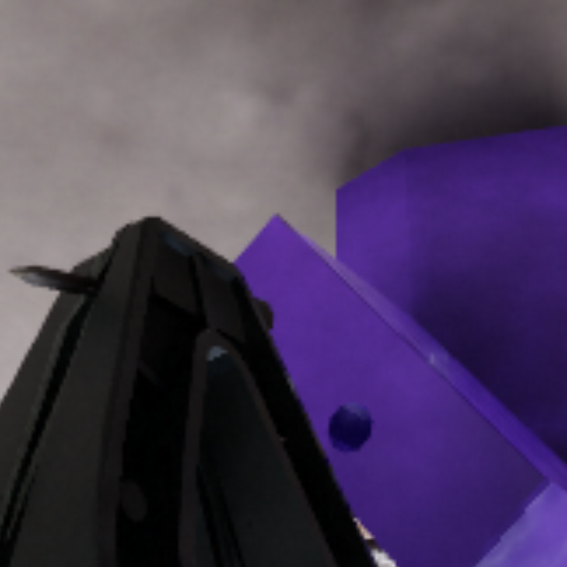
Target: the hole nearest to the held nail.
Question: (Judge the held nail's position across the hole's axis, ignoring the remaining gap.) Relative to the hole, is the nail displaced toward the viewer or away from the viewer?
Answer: Toward the viewer

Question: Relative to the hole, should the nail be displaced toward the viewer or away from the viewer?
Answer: Away from the viewer

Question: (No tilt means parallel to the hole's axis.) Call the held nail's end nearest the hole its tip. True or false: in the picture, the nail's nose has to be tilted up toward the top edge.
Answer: False

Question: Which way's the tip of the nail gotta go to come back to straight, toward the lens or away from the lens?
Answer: Toward

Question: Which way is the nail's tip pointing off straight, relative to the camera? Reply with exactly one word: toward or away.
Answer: away

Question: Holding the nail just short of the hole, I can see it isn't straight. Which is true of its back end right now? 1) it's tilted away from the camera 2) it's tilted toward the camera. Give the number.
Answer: 2

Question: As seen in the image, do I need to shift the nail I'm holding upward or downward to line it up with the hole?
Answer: downward

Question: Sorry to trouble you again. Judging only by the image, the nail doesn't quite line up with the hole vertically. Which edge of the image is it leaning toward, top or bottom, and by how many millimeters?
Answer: Top, 4.2 mm

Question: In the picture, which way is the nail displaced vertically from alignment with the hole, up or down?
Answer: Up
